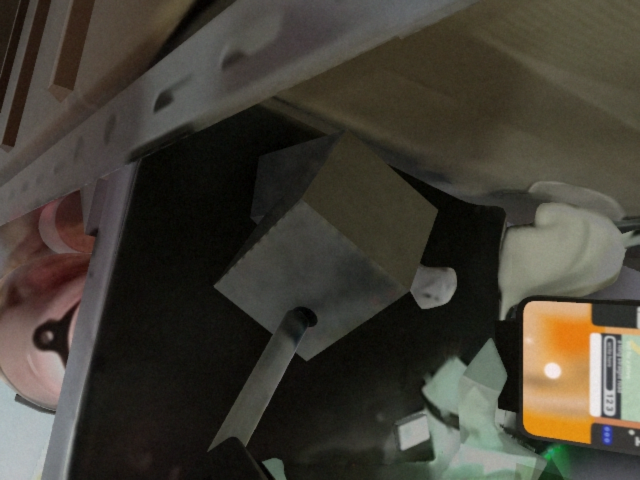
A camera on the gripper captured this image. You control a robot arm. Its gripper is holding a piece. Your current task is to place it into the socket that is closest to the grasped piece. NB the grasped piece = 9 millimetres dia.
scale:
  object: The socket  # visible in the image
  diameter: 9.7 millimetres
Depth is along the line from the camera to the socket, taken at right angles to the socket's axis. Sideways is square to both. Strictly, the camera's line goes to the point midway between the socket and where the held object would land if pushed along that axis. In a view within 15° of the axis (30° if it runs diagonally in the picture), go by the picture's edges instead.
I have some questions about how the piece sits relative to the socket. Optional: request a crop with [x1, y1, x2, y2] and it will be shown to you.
[220, 260, 360, 400]
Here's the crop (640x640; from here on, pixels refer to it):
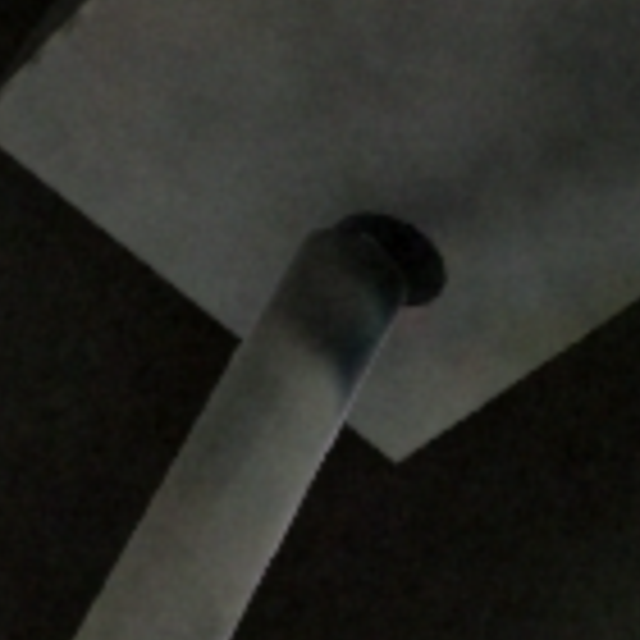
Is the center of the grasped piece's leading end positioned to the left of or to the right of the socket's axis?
left
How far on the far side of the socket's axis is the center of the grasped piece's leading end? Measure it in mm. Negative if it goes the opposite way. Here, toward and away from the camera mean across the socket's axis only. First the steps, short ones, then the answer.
Leading end at (362, 250), socket at (386, 260)
Gap along the axis ≈ 1.9 mm
Pushed straight in, it lands at (371, 233)
Its miss has a component of 16.5 px to the near side
Scale that way ≈ 8.65 px/mm
Offset = 16.5 / 8.65 = 1.9 mm
Answer: -1.9
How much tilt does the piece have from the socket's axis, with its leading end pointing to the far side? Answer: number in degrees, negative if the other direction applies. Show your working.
Leading end at (362, 250)
30 mm back along its center line: (187, 573)
If it were straight, that would be at (203, 548)
The difference has a component of 32.8 px to the far side
At about 8.41 px/mm, that's 32.8 / 8.41 = 3.9 mm
Its back end leans asin(3.9 / 30) = 7° that way, so its leading end points to the near side
Answer: -7
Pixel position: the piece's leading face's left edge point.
(316, 225)
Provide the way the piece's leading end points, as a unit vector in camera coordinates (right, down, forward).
[0.38, -0.66, 0.64]
